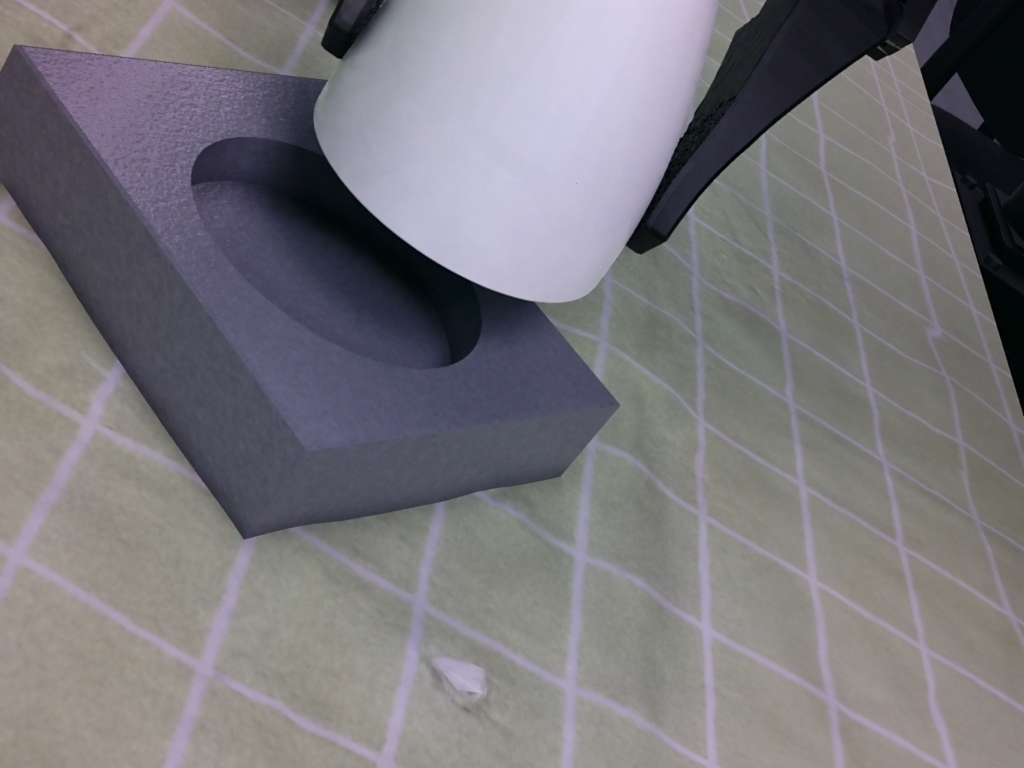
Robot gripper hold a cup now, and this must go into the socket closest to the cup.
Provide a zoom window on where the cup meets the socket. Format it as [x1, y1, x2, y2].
[60, 0, 680, 620]
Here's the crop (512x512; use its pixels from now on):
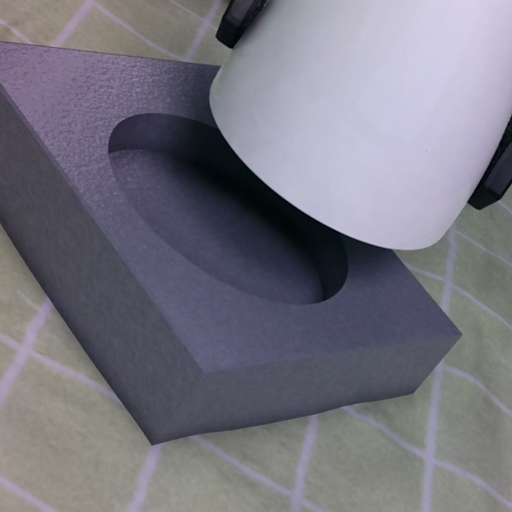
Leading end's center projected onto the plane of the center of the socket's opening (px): (283, 223)
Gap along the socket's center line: 25.5 mm
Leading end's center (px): (329, 157)
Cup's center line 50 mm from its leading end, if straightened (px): (430, 15)
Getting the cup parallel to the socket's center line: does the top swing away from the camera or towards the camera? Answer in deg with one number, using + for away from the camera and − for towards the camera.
+1
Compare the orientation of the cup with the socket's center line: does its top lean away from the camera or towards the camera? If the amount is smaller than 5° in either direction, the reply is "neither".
neither
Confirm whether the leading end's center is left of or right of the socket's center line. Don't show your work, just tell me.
Right
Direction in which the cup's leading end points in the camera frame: [-0.52, 0.69, 0.50]
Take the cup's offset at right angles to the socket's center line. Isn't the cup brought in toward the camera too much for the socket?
No
